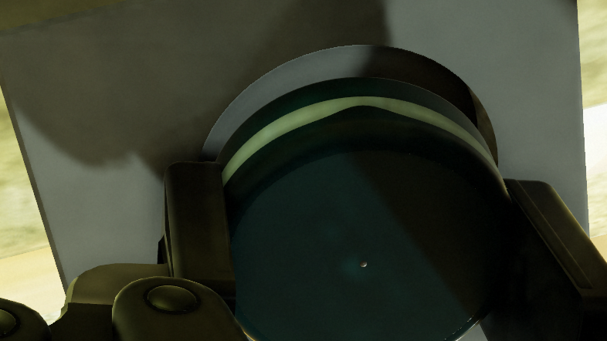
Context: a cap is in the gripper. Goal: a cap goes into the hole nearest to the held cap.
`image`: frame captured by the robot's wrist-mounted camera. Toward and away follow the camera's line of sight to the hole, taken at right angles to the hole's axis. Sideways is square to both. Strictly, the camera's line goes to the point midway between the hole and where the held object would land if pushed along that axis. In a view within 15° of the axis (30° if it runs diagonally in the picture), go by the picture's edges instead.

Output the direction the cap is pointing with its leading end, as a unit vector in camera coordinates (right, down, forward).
[0.05, -0.51, 0.86]

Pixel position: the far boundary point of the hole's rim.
[395, 296]

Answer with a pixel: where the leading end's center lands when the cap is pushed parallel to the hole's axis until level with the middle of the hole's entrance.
[341, 182]

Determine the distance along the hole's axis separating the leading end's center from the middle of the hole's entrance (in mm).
5.1 mm

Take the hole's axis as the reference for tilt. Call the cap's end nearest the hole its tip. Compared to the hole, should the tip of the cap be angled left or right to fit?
Left.

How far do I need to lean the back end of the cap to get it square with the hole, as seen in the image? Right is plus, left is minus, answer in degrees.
7°

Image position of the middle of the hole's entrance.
[345, 185]

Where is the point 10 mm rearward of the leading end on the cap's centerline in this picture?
[358, 243]

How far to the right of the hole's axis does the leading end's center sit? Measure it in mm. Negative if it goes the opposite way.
-0.4

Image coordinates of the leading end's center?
[349, 200]

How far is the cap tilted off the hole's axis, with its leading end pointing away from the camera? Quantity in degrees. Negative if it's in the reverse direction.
-1

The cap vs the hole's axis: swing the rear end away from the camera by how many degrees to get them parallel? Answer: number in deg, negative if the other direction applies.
-1

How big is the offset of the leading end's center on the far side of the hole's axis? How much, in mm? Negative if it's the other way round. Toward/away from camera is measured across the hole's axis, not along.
-0.7

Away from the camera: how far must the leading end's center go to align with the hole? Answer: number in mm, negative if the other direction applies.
0.7
